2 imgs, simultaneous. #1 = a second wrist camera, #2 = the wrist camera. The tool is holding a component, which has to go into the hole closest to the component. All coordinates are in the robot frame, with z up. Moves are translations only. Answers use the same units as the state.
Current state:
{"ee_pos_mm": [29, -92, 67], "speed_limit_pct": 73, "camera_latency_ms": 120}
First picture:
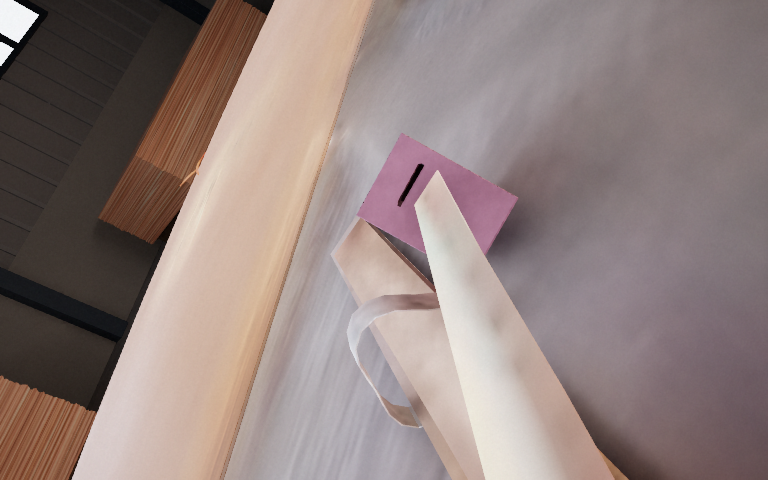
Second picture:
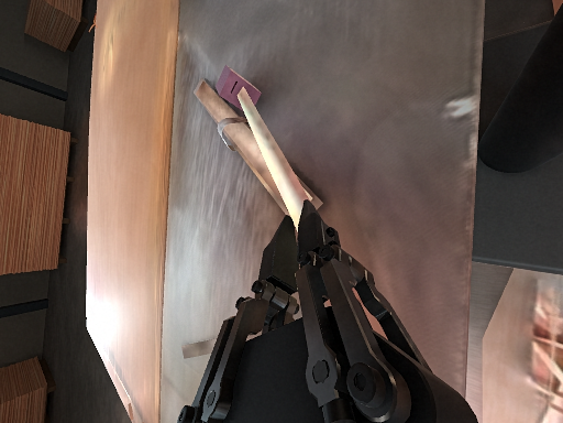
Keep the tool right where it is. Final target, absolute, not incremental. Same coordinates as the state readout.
[29, -92, 67]
